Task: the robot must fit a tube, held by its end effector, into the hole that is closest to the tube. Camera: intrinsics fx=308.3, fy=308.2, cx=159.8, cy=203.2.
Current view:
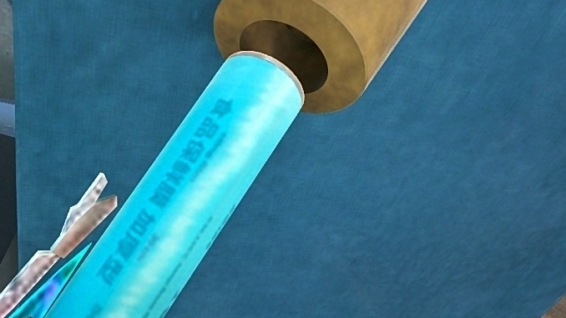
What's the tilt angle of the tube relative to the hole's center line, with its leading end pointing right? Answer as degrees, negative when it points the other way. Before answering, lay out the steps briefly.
Leading end at [263, 84]
50 mm back along its center line: [204, 169]
If it were straight, that would be at [202, 169]
The difference has a component of 1.9 px right
At about 2.16 px/mm, that's 1.9 / 2.16 = 0.9 mm
Its rear end leans asin(0.9 / 50) = 1° that way, so its leading end points left
Answer: -1
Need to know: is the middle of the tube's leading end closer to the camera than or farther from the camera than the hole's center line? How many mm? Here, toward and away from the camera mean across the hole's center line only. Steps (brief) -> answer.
Leading end at [263, 84], hole at [280, 60]
Gap along the axis ≈ 12.2 mm
Pushed straight in, it lands at [277, 63]
Its miss has a component of 4.0 px farther from the camera
Scale that way ≈ 1.33 px/mm
Offset = 4.0 / 1.33 = 3.0 mm
Answer: 3.0 mm farther
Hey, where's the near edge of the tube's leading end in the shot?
[281, 58]
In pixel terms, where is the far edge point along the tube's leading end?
[249, 103]
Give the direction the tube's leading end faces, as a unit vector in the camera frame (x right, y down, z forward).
[0.57, -0.82, 0.11]
